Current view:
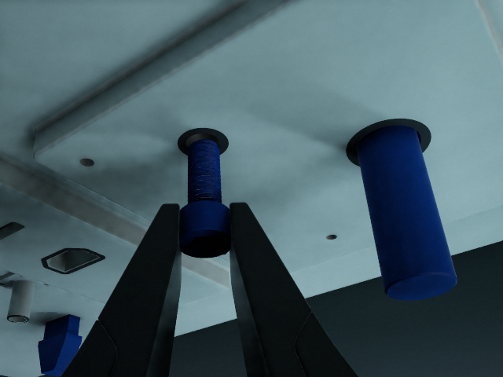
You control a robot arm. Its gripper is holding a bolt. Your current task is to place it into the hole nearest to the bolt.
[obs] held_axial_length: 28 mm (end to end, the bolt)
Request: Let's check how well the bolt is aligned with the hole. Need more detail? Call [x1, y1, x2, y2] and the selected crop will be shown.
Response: [110, 120, 260, 270]
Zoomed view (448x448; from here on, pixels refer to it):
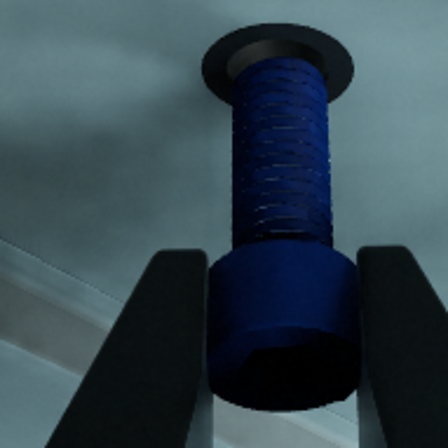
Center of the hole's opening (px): (278, 71)
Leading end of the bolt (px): (279, 88)
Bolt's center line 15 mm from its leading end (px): (282, 229)
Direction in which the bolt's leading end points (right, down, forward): [-0.07, -0.80, 0.60]
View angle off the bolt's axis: 49 deg
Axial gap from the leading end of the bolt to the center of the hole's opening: 2 mm
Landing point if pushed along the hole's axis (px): (279, 72)
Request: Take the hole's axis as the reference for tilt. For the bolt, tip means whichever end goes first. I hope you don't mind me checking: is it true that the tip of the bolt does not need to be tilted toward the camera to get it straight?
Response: No
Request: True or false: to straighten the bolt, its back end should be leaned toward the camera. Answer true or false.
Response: false
